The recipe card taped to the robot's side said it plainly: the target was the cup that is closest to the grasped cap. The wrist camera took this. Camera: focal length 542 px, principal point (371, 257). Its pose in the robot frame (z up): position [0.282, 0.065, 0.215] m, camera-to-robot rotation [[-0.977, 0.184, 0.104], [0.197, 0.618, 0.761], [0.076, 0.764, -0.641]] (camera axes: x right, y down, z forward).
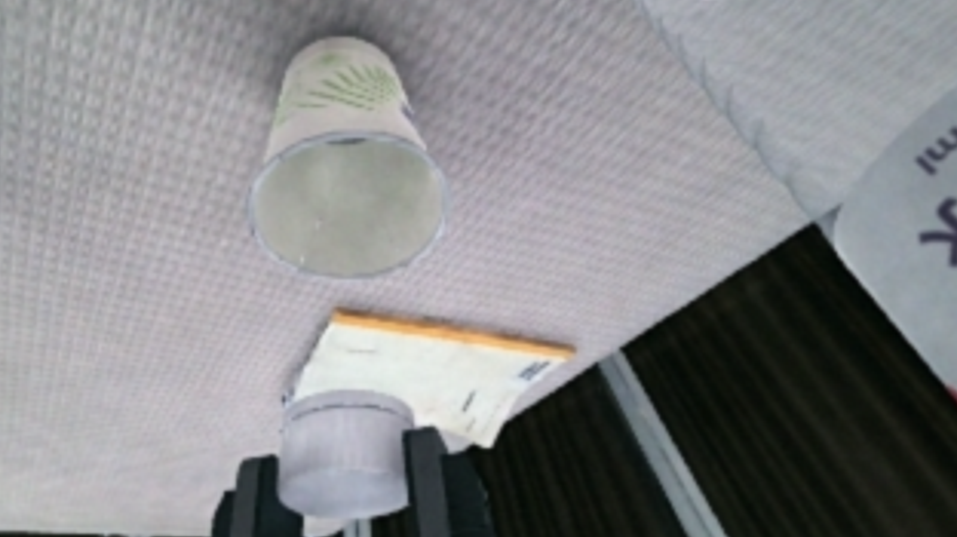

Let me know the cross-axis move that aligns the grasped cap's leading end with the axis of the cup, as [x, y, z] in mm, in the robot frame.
[-2.7, 13.4, 0.0]
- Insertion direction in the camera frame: [-0.08, -0.76, 0.64]
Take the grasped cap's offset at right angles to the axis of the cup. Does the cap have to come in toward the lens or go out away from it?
out
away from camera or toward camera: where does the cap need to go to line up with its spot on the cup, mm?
away from camera, 12.7 mm
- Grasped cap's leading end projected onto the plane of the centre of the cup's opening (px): (336, 193)
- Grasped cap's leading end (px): (348, 421)
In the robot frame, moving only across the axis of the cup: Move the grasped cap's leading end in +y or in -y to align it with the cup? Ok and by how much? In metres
0.0134 m +y
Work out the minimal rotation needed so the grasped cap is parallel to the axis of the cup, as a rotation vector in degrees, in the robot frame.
[-2, -2, 0]
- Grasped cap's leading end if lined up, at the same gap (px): (370, 439)
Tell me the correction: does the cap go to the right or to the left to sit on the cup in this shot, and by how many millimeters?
To the right, 5.2 millimeters
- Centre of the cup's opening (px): (353, 218)
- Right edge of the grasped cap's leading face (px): (414, 418)
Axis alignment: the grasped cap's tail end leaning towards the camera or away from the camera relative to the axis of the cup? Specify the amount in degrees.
1.9 deg towards
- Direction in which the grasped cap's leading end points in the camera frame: [-0.04, -0.74, 0.67]
